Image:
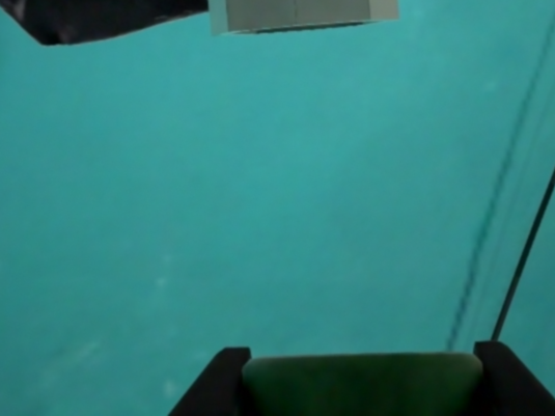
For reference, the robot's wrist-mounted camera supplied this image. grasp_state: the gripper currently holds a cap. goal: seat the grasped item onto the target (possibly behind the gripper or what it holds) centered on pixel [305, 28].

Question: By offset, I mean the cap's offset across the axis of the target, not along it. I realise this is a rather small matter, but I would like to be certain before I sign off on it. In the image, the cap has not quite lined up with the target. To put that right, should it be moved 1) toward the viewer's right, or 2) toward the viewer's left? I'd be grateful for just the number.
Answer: 2
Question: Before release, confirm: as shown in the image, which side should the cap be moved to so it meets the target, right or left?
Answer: Left
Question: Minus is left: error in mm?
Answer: 2.8 mm
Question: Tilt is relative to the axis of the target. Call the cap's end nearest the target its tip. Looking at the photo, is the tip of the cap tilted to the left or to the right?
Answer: To the right.
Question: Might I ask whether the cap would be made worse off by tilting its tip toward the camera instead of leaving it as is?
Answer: No
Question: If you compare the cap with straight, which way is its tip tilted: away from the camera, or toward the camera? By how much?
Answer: Away from the camera, 15 degrees
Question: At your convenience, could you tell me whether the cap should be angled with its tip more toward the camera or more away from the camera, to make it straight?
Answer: Toward
